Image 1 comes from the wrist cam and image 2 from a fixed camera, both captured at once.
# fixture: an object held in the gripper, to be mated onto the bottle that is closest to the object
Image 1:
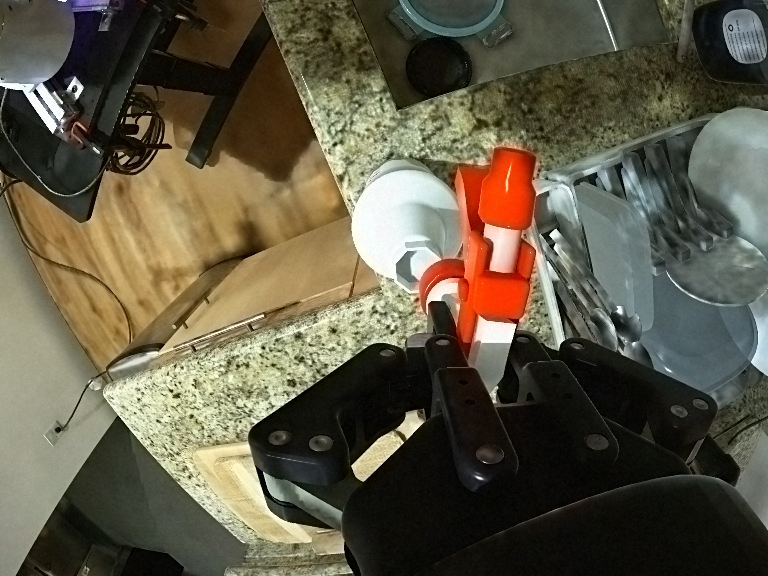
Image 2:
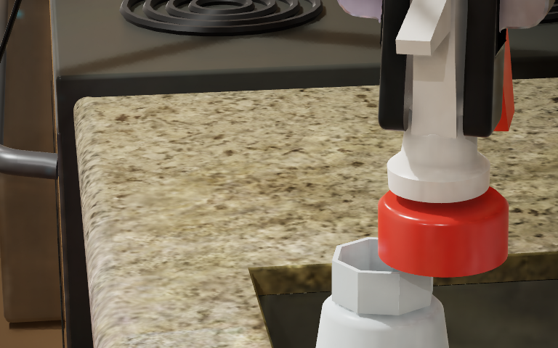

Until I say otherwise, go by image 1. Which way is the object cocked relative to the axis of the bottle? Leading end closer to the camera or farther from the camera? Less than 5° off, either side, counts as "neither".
neither
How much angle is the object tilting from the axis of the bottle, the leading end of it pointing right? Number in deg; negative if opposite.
1
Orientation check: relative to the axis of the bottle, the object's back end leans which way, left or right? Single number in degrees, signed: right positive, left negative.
-1
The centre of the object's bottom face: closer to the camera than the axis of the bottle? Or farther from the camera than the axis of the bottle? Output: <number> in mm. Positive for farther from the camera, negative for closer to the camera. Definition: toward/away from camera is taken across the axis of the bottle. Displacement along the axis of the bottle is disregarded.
12.3
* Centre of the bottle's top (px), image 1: (417, 270)
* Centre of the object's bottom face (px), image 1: (449, 287)
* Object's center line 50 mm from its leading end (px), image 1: (465, 338)
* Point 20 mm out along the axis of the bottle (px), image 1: (420, 285)
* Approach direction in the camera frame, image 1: [0.01, -0.41, 0.91]
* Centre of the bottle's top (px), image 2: (383, 255)
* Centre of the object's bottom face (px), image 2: (442, 252)
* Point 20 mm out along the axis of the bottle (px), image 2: (383, 182)
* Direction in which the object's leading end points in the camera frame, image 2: [0.02, 0.94, 0.34]
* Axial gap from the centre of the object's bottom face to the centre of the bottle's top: 5.1 mm
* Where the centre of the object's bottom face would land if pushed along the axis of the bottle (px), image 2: (442, 270)
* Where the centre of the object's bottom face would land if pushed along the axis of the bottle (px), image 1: (448, 283)
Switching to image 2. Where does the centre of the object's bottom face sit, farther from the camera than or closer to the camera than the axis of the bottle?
Closer
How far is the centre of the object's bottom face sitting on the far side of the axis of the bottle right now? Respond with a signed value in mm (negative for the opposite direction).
-10.4
